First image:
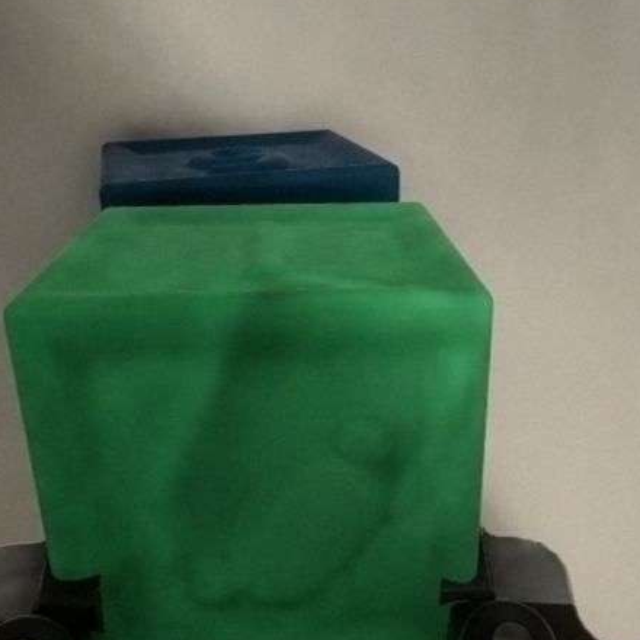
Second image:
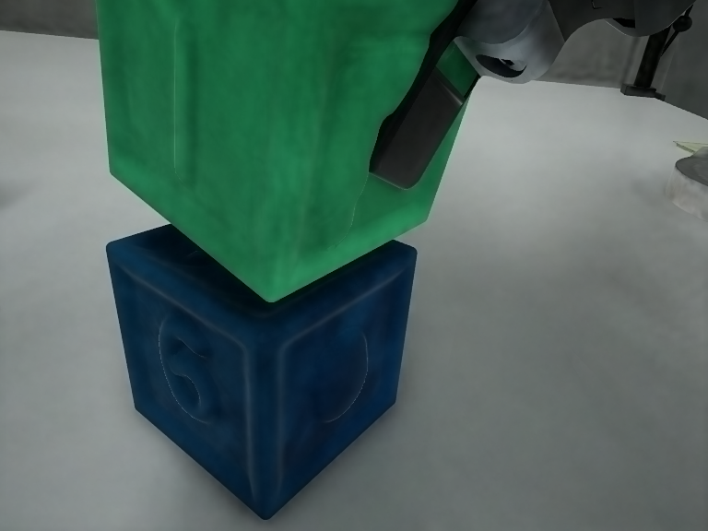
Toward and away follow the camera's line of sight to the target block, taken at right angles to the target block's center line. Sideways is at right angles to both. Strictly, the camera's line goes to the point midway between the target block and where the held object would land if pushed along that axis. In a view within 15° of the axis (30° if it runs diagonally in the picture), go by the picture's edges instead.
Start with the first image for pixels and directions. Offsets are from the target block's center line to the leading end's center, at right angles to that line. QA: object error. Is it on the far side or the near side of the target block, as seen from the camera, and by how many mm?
Far side, 2 mm

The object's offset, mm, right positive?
-1 mm

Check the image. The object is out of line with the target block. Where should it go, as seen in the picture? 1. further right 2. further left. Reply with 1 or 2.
1

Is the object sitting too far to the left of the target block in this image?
Yes

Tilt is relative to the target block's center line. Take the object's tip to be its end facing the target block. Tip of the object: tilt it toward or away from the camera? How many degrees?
Toward, 5°

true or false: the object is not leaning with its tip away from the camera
false

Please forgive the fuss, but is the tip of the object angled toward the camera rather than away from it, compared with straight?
No

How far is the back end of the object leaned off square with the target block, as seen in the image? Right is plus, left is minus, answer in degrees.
-10°

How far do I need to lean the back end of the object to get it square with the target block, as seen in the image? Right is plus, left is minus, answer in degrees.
10°
